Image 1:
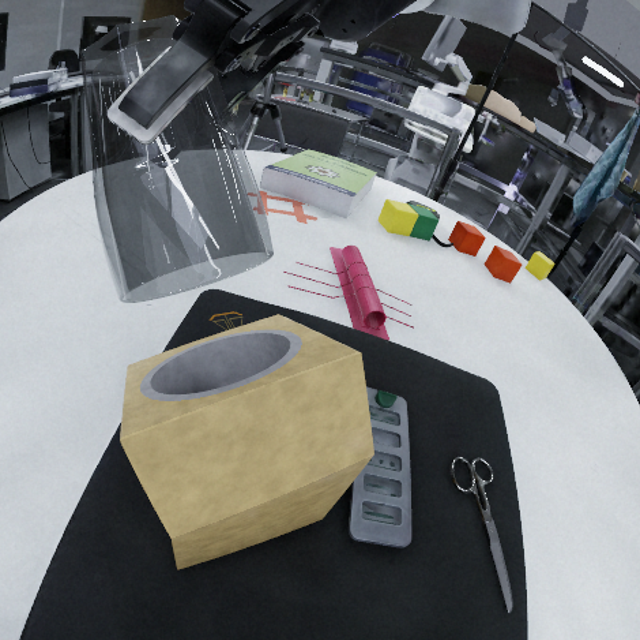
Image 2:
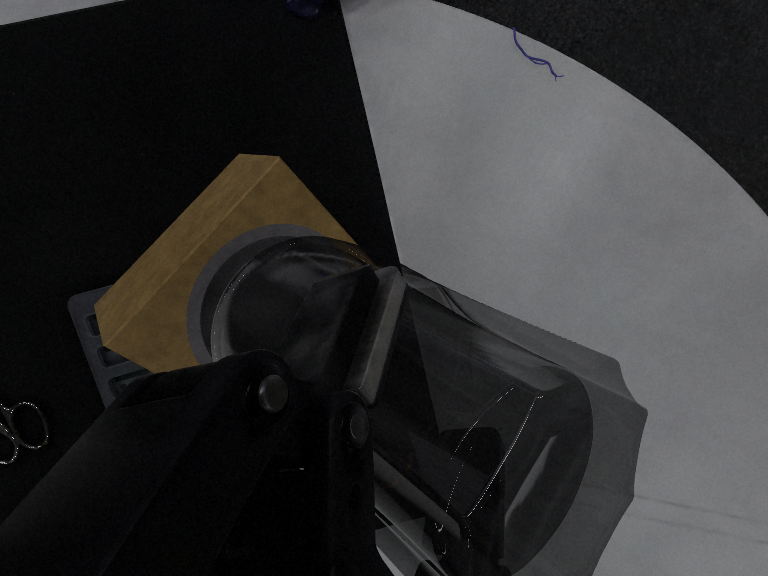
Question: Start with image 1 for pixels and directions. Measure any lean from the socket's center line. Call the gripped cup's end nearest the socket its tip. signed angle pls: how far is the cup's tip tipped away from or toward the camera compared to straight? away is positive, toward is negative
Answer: +4°

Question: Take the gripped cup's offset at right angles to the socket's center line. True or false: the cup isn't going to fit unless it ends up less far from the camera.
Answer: False

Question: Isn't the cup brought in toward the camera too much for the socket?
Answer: Yes
